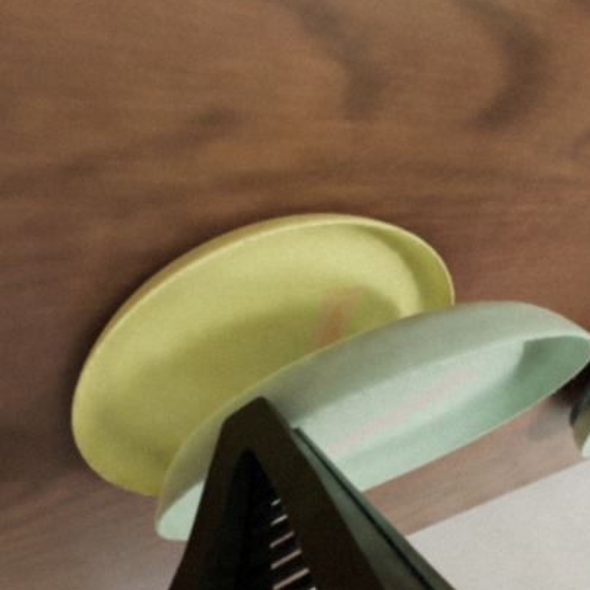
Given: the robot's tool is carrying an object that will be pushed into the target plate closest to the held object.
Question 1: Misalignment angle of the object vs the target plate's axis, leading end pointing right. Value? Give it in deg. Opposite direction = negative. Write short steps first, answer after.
Leading end at x=363, y=406
20 mm back along its center line: x=381, y=448
If it were straight, that would be at x=385, y=443
The difference has a component of 5.4 px left
At about 2.34 px/mm, that's 5.4 / 2.34 = 2.3 mm
Its rear end leans asin(2.3 / 20) = 7° that way, so its leading end points right
Answer: +7
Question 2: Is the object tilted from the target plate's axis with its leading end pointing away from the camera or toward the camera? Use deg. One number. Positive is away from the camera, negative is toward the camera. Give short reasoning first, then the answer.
If it were straight, the object would be seen about 63° from end-on
It's seen about 75° from end-on
Its rear end leans 75 - 63 = 12° away from the camera, so its leading end points toward the camera
Answer: -12
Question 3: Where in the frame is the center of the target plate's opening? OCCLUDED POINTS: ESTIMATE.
x=289, y=387
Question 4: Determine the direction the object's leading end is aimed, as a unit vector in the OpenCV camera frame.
[-0.36, -0.82, 0.45]
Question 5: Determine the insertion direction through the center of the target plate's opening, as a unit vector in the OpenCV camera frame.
[-0.42, -0.67, 0.62]
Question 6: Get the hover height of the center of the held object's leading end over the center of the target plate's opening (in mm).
28.7 mm
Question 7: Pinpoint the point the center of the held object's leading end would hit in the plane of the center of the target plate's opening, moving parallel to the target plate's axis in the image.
x=335, y=360
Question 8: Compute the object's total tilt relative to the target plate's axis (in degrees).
13°
